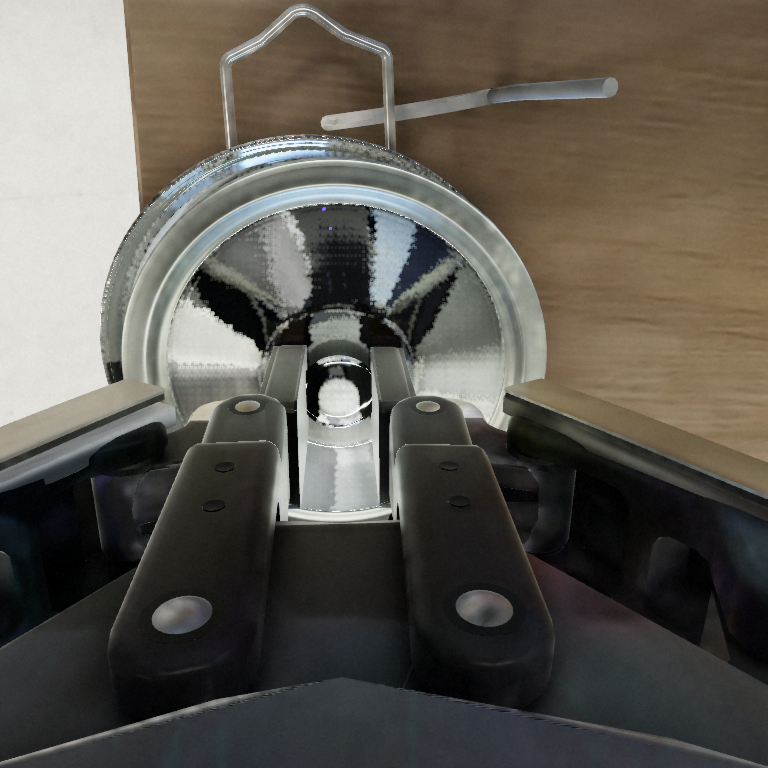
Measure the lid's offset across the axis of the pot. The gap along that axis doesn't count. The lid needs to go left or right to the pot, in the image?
Left

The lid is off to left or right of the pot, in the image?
Right

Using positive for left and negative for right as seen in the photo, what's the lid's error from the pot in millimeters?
-5.3 mm

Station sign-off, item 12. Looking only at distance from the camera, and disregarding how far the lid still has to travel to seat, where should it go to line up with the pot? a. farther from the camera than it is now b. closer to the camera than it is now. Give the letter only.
b

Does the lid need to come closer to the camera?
Yes.
